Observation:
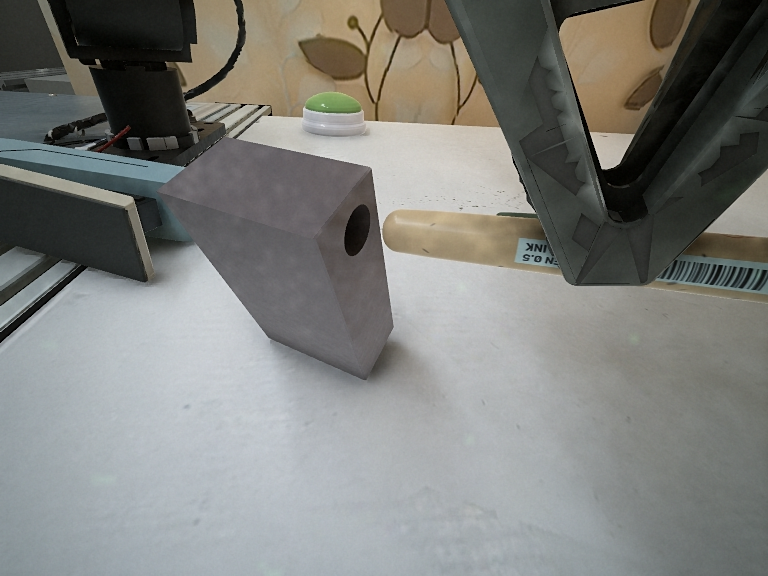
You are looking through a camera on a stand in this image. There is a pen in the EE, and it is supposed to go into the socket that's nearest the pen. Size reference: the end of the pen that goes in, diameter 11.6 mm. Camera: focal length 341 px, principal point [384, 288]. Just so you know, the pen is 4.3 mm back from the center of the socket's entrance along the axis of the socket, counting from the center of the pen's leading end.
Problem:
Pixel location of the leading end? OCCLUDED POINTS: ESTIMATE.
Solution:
[384, 229]
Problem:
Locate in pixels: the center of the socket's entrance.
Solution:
[358, 230]
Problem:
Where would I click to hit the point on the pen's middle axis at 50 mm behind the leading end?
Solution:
[613, 254]
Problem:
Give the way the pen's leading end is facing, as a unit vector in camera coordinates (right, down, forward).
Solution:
[-0.96, -0.15, 0.25]
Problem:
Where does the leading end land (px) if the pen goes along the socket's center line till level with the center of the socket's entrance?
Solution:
[368, 225]
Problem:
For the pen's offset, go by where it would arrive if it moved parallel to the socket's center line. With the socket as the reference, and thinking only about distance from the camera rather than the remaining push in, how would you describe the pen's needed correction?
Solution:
Closer to the camera
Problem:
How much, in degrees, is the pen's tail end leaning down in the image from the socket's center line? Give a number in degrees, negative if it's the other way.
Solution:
-8.6
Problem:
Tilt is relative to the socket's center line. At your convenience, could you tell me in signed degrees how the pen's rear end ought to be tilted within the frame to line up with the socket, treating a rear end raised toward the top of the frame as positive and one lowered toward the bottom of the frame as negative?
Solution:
-8.6°
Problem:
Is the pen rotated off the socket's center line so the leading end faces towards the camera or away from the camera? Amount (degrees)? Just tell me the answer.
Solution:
Towards, 5.6°
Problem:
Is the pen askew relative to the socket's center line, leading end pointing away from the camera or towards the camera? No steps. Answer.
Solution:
Towards
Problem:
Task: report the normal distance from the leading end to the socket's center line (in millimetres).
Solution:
5.3 mm
